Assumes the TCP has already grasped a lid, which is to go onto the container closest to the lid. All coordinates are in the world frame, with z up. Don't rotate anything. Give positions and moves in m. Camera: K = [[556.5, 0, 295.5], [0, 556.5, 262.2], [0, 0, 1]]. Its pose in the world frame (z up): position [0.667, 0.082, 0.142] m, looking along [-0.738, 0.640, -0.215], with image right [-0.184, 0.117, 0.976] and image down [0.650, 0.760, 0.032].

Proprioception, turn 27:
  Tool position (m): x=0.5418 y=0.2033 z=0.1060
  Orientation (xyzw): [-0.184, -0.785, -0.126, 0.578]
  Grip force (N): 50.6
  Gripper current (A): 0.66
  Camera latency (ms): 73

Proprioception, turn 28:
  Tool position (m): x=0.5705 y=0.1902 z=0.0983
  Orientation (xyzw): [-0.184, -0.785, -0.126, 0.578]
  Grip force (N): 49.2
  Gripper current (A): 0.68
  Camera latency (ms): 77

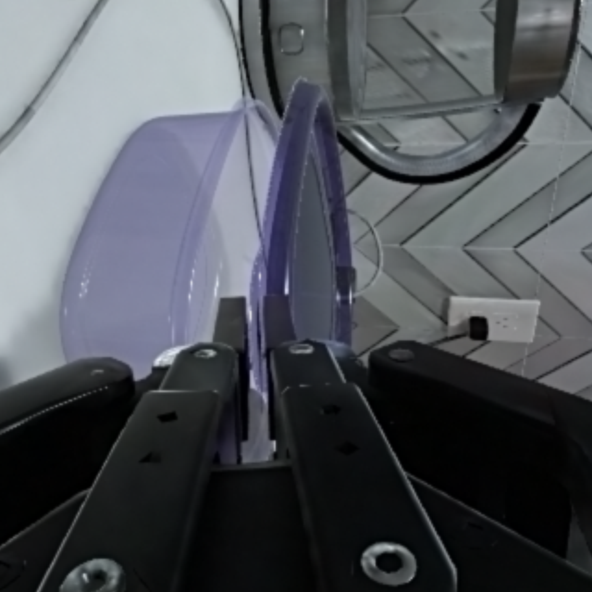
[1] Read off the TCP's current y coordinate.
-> 0.1902 m
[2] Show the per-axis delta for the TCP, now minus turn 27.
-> x=0.0287 y=-0.0131 z=-0.0077
